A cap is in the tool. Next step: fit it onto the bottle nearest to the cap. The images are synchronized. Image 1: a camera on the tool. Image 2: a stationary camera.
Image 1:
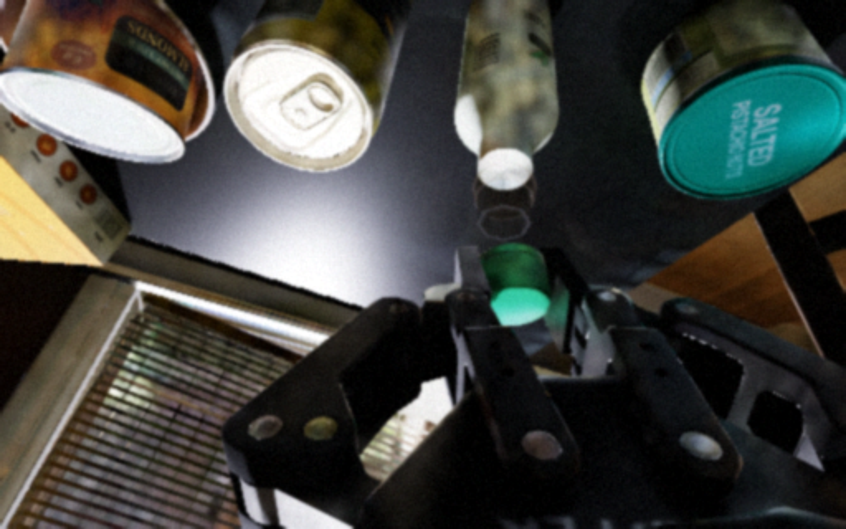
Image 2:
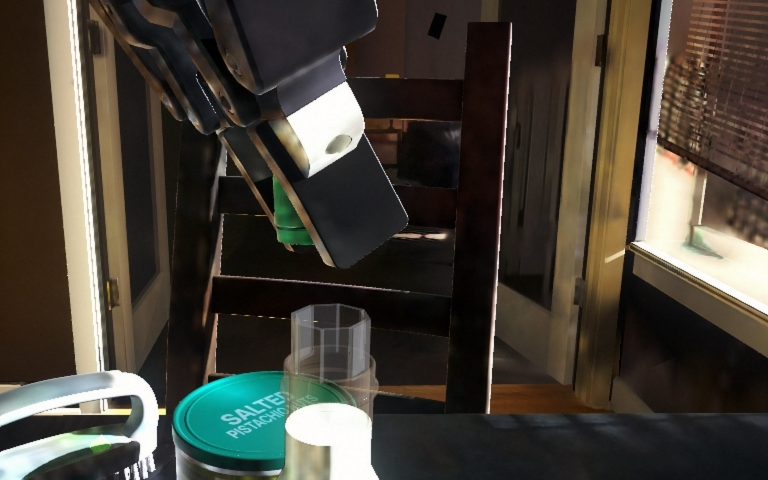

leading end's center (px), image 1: [508, 266]
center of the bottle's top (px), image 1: [503, 223]
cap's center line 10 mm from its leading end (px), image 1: [511, 288]
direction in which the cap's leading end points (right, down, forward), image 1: [0.00, -0.78, 0.62]
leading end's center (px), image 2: [327, 237]
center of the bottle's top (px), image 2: [331, 316]
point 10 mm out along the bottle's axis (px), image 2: [331, 279]
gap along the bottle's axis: 2.04 cm
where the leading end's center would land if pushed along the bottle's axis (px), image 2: [326, 314]
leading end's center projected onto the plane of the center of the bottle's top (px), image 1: [508, 223]
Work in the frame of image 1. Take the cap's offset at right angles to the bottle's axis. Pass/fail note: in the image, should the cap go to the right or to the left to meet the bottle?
To the left
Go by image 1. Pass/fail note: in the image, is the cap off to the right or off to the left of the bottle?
Off to the right
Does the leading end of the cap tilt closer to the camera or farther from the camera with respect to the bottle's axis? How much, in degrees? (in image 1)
0.8° farther
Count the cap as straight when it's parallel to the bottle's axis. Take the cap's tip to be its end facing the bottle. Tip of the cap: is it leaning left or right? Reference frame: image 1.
Left.
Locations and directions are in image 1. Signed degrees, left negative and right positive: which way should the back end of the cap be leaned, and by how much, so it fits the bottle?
-6.8°
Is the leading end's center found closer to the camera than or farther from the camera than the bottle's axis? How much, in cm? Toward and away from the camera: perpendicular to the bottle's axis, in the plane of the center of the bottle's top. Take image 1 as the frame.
0.01 cm closer
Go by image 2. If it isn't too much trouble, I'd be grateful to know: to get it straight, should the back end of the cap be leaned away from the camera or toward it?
Toward
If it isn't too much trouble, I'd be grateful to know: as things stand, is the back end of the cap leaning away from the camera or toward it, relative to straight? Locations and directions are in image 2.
Away
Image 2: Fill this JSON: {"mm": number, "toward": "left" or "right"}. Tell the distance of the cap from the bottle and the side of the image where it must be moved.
{"mm": 1.1, "toward": "right"}
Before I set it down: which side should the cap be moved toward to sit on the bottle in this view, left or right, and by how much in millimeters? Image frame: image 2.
Right, 1.1 millimeters
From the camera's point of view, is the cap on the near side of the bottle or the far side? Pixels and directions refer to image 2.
The far side.
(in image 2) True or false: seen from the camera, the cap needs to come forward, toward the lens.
True
